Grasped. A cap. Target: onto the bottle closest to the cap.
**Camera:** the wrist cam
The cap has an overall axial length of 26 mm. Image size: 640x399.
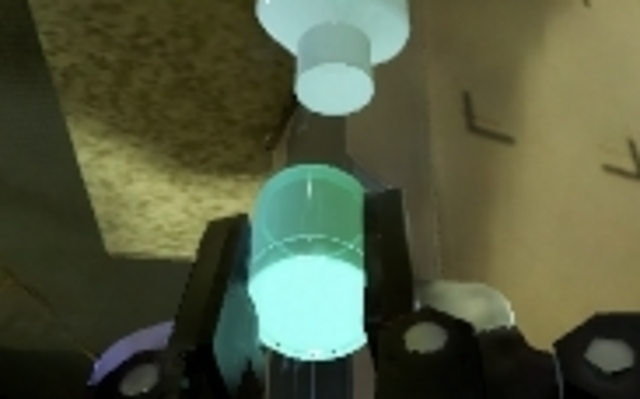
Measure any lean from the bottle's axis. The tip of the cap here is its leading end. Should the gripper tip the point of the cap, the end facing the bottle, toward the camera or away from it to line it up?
Toward the camera
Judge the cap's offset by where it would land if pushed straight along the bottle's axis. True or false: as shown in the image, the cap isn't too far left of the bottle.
False
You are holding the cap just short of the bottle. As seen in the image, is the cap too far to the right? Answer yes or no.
No
